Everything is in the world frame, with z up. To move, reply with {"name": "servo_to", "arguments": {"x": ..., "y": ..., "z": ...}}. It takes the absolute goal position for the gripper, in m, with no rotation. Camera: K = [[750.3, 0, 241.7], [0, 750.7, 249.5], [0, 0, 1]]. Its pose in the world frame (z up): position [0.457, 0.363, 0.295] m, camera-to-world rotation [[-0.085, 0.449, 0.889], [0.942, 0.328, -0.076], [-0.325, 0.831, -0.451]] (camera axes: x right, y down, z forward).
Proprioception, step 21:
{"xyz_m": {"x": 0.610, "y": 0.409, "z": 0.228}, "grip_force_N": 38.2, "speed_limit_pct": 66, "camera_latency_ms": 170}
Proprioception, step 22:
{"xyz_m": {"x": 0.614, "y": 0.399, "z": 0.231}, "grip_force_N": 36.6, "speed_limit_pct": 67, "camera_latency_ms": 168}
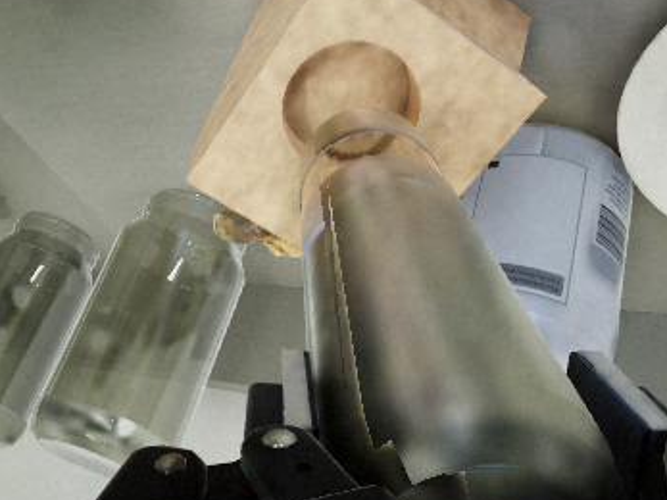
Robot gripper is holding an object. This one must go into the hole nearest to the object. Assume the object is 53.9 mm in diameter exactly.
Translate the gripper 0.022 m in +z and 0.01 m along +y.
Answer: {"name": "servo_to", "arguments": {"x": 0.614, "y": 0.409, "z": 0.253}}
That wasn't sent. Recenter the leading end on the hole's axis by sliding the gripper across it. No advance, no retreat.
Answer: {"name": "servo_to", "arguments": {"x": 0.596, "y": 0.388, "z": 0.221}}
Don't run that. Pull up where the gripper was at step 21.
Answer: {"x": 0.610, "y": 0.409, "z": 0.228}
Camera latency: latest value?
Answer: 168 ms
